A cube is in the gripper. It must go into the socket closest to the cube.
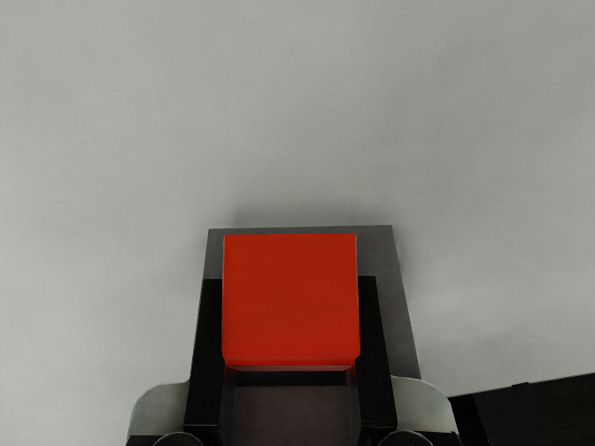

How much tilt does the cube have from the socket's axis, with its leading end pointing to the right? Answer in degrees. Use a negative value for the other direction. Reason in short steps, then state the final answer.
Leading end at x=290, y=316
20 mm back along its center line: x=290, y=304
If it were straight, that would be at x=289, y=270
The difference has a component of 0.5 px to the right
At about 4.18 px/mm, that's 0.5 / 4.18 = 0.1 mm
Its back end leans asin(0.1 / 20) = 0° that way
So: 0

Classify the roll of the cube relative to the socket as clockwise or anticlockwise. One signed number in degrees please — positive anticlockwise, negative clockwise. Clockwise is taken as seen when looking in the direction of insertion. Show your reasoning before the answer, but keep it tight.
Across its leading end, its midline runs from x=235, y=316 to x=345, y=315
Matched to the socket, that would run from x=235, y=316 to x=345, y=315
So it's rolled about 0°
So: 0

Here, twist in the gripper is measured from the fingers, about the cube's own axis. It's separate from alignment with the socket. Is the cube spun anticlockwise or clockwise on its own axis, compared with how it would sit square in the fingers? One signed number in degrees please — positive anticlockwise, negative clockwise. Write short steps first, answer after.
Across its leading end, its midline runs from x=235, y=316 to x=345, y=315
Square in the fingers, that would run from x=235, y=316 to x=345, y=315
So it's rolled about 0°
So: 0

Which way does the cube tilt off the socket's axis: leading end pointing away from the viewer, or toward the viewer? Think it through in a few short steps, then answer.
If it were straight, the cube would be seen about 33° from end-on
It's seen about 8° from end-on
Its back end leans 33 - 8 = 25° toward the viewer, so its leading end points away from the viewer
So: away

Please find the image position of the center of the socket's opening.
x=289, y=328

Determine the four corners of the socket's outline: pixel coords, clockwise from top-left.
x=230, y=279, x=348, y=277, x=359, y=385, x=221, y=387

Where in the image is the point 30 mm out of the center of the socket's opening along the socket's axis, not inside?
x=287, y=261

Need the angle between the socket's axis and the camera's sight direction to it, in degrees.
32

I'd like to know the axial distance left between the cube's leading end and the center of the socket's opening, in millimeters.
7.2

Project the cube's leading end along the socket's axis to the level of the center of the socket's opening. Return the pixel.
x=291, y=330

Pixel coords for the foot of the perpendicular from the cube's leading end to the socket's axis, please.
x=289, y=314

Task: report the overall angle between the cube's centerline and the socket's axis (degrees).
25
